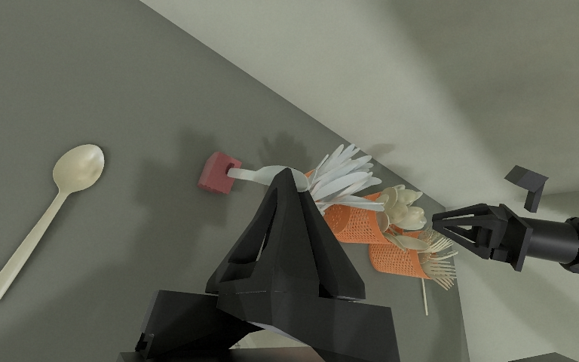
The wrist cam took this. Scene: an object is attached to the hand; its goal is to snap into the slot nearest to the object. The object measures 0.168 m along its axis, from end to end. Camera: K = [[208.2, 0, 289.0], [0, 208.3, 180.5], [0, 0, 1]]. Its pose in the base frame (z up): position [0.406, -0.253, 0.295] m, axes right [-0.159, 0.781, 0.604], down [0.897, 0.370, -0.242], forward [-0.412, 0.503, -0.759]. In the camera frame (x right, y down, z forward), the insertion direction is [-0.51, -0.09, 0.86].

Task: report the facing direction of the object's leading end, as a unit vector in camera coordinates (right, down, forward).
[-0.51, -0.08, 0.86]
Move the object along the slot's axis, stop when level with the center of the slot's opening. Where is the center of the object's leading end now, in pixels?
[228, 172]
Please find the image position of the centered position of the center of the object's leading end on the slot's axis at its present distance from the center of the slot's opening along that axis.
[230, 168]
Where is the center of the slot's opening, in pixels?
[229, 168]
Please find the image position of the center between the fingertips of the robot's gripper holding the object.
[286, 171]
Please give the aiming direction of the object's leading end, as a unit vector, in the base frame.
[-0.34, 0.01, -0.94]
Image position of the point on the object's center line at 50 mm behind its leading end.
[241, 174]
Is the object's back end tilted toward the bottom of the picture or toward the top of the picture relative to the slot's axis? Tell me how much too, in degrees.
Up, 1°
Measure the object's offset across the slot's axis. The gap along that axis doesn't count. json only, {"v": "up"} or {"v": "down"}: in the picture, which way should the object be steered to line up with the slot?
{"v": "up"}
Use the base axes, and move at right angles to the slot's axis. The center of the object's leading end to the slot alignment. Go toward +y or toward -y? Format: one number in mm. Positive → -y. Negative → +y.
0.6
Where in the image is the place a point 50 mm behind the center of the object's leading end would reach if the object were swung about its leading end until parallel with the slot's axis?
[241, 174]
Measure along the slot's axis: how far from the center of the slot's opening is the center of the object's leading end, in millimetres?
Unclear from nearly end-on: about 0 to 23 mm. A side view would settle it.
